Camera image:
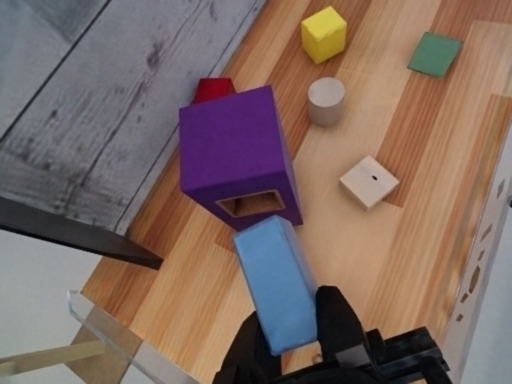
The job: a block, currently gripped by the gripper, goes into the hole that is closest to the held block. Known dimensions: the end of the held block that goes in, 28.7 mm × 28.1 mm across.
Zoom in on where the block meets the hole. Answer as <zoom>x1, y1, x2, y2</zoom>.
<zoom>120, 144, 360, 384</zoom>
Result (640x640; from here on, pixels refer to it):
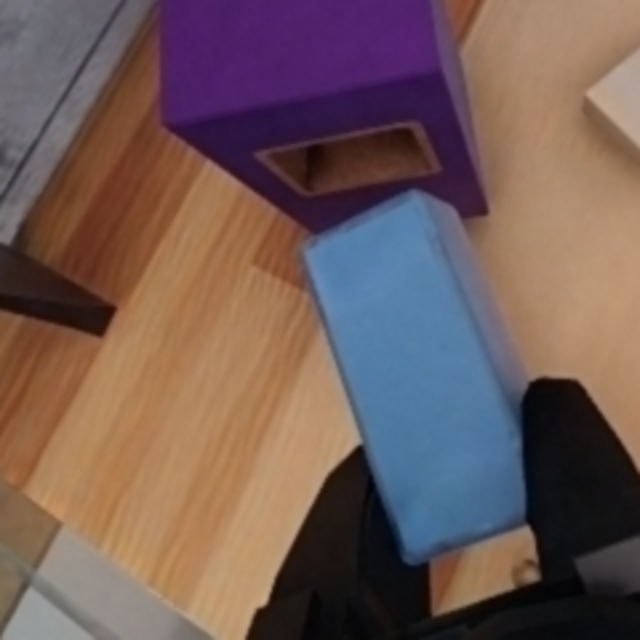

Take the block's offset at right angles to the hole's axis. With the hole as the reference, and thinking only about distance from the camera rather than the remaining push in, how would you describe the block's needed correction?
Closer to the camera

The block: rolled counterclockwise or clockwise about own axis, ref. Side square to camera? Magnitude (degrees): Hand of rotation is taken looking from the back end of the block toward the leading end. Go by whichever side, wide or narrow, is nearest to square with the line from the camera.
17° counterclockwise

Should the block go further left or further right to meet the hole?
left

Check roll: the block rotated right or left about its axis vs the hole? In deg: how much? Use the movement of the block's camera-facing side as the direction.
10° left

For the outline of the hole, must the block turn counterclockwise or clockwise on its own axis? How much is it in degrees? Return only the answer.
10° clockwise

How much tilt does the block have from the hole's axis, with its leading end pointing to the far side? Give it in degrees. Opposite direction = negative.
0

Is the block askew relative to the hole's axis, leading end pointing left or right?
Left

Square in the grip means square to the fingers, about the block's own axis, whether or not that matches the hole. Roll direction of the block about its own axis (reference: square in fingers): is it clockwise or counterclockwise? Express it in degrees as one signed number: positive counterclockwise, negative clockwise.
1

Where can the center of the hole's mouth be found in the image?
[354, 162]

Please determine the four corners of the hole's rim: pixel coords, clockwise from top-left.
[264, 153], [409, 125], [432, 170], [309, 193]

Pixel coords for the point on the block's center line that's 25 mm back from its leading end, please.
[423, 337]

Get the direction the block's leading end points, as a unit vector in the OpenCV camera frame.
[-0.35, -0.86, 0.36]

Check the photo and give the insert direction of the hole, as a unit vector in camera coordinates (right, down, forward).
[-0.11, -0.92, 0.37]

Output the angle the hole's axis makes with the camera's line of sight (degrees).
71

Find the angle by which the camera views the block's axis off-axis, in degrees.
76

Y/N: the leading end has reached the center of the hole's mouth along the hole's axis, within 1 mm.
No

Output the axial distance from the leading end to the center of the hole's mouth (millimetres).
12.7

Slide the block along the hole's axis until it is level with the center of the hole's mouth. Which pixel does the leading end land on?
[371, 166]
